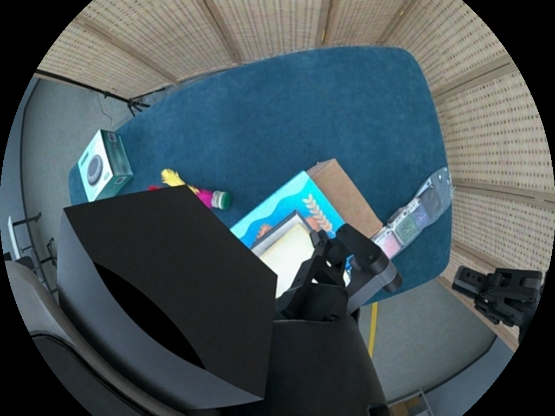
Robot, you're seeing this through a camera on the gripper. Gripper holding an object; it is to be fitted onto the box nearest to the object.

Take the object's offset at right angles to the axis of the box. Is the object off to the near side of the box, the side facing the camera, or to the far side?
near
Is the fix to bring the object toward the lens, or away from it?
Away from the lens, 6 mm.
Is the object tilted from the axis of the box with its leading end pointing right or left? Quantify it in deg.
Left, 1°
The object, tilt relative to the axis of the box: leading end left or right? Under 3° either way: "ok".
ok
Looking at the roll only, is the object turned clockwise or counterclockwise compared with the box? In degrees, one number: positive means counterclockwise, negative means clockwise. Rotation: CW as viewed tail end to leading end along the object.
5
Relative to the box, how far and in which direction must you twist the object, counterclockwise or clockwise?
Twist it 5° clockwise.
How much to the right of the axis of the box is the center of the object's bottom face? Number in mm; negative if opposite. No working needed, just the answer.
-6
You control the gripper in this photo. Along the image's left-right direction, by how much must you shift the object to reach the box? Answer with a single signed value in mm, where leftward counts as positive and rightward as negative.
-6 mm
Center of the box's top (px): [304, 272]
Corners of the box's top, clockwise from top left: [246, 253], [297, 213], [355, 285], [308, 316]
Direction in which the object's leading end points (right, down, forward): [0.05, -0.18, 0.98]
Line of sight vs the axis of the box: 29°
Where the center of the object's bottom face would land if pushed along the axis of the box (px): [298, 267]
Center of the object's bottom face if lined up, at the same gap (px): [304, 273]
